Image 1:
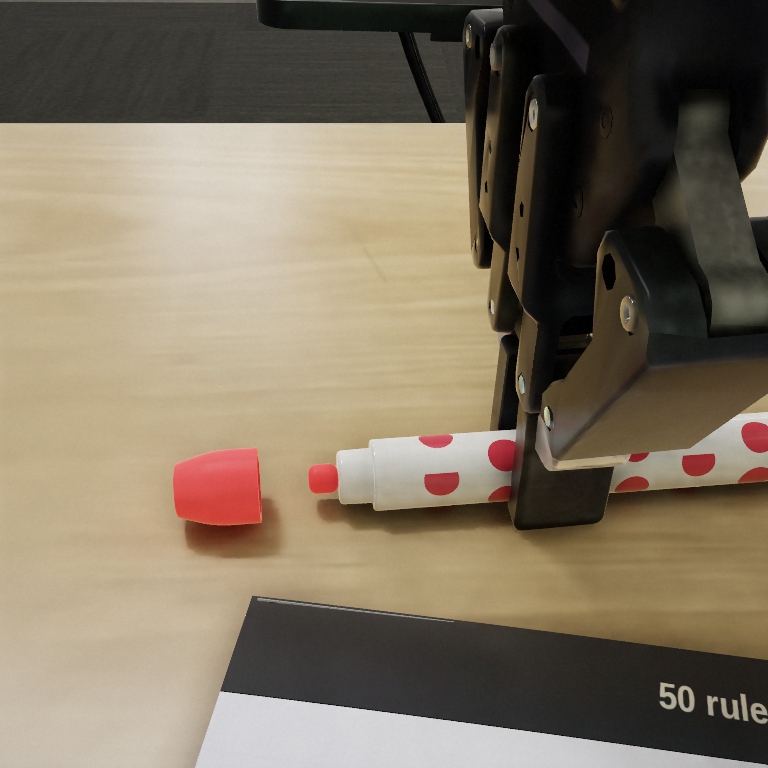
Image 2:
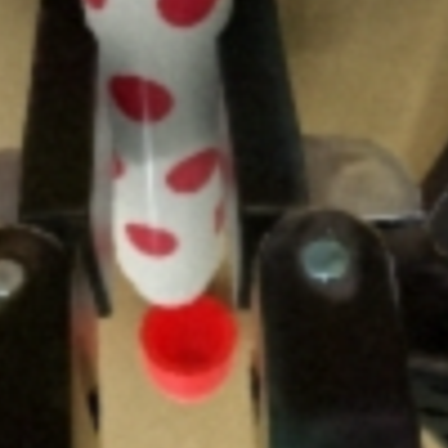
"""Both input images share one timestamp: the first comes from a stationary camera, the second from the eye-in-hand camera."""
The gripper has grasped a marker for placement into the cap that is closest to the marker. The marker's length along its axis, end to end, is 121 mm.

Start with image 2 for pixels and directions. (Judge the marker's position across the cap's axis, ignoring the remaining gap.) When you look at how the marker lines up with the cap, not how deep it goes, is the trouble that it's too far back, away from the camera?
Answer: Yes
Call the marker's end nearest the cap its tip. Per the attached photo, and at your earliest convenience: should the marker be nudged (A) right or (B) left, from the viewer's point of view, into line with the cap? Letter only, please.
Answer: A
